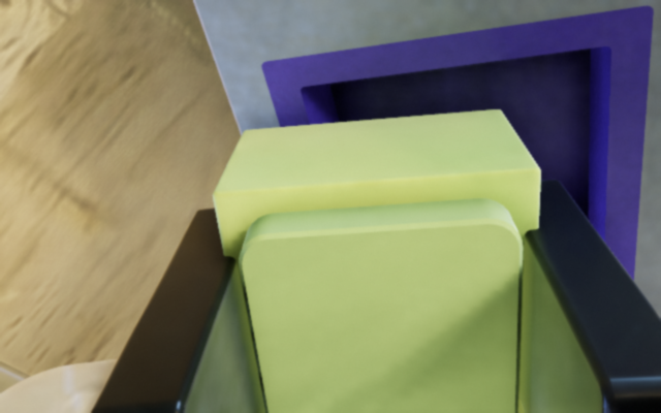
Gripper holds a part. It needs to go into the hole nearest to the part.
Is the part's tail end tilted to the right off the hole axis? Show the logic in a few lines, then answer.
Leading end at (378, 233)
20 mm back along its center line: (384, 322)
If it were straight, that would be at (361, 353)
The difference has a component of 21.8 px to the right
At about 9.38 px/mm, that's 21.8 / 9.38 = 2.3 mm
Its tail end leans asin(2.3 / 20) = 7° that way, so its leading end points to the left
Answer: Yes
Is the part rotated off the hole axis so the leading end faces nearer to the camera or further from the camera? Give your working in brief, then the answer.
If it were straight, the part would be seen about 41° from end-on
It's seen about 28° from end-on
Its tail end leans 41 - 28 = 13° nearer to the camera, so its leading end points further from the camera
Answer: Further
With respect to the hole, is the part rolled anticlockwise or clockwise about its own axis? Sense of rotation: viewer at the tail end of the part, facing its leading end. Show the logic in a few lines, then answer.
Across its leading end, its midline runs from (260, 241) to (500, 225)
Matched to the hole, that would run from (263, 252) to (499, 214)
So it's rolled about 6° clockwise
Answer: Clockwise
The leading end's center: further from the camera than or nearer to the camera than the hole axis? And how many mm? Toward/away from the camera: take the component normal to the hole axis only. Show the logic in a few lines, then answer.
Leading end at (378, 233), hole at (461, 190)
Gap along the axis ≈ 5.9 mm
Pushed straight in, it lands at (382, 206)
Its miss has a component of 21.3 px further from the camera
Scale that way ≈ 5.8 px/mm
Offset = 21.3 / 5.8 = 3.7 mm
Answer: 3.7 mm further
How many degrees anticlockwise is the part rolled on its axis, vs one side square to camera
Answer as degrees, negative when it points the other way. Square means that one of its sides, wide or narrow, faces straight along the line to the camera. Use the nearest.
1
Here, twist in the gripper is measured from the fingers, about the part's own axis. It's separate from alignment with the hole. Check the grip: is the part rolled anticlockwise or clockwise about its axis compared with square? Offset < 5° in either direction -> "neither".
neither
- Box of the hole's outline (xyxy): [299, 45, 611, 292]
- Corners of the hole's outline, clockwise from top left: (299, 87), (611, 45), (603, 280), (356, 292)
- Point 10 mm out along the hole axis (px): (462, 239)
